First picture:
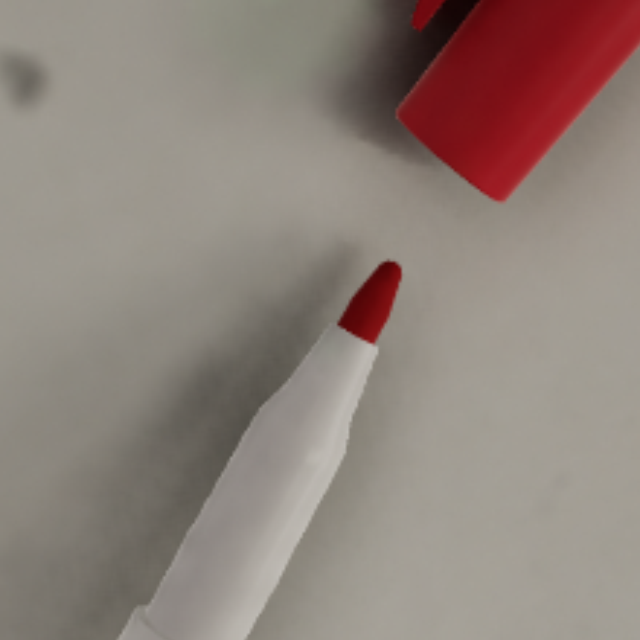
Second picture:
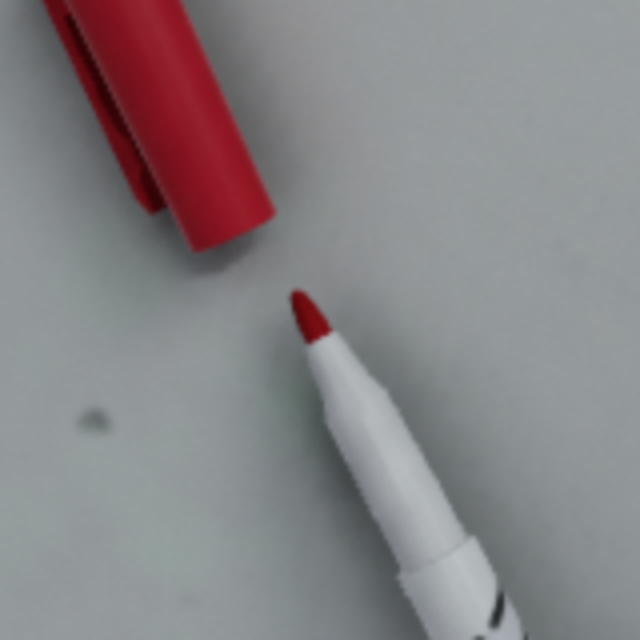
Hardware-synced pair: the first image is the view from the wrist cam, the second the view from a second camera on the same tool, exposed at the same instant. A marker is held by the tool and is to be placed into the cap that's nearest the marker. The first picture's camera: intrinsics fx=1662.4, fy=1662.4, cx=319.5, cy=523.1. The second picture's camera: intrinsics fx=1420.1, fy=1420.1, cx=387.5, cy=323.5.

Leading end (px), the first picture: [395, 261]
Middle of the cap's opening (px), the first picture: [448, 159]
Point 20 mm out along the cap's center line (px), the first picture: [287, 357]
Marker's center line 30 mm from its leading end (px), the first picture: [219, 582]
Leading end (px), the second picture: [294, 290]
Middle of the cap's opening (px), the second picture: [235, 234]
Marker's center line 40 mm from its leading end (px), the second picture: [455, 591]
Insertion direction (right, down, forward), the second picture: [-0.41, -0.89, -0.17]
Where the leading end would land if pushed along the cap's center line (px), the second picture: [261, 221]
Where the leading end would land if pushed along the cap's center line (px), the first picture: [468, 172]
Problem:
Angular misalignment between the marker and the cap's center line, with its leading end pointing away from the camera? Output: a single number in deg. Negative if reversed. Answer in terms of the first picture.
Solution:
8.0
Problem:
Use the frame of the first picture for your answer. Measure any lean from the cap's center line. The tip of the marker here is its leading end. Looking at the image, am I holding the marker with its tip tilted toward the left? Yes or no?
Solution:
Yes
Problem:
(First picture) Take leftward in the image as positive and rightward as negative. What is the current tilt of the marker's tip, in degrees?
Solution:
10.6°
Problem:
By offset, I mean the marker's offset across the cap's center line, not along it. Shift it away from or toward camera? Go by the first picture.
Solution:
Toward
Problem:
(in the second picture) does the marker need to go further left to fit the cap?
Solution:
yes
